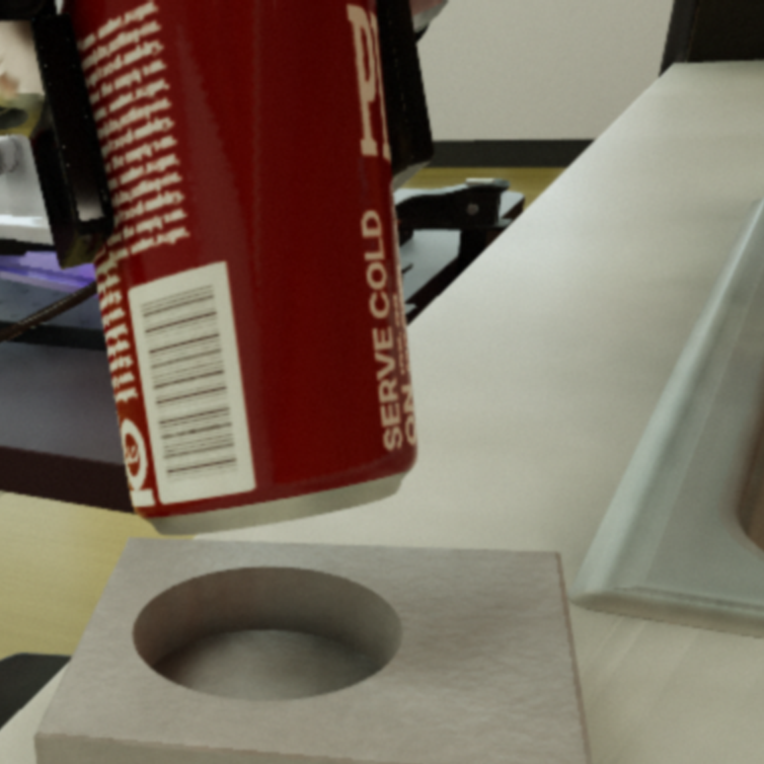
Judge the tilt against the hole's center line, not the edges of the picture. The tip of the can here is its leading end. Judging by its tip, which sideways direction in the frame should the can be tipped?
Left
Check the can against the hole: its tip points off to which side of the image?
Right
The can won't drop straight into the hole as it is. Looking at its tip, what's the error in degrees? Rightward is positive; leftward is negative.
+9°
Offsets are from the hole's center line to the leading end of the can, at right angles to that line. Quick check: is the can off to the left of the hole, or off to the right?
It's off to the right.
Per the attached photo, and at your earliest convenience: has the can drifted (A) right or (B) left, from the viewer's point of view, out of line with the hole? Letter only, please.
A
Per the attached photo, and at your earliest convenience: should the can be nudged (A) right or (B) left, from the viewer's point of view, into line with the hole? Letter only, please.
B
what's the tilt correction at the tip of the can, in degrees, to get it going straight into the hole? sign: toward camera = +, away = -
-20°
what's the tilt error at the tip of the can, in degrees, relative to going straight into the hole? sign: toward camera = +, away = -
+20°
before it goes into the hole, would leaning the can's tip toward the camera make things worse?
yes
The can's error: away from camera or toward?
Toward the camera.
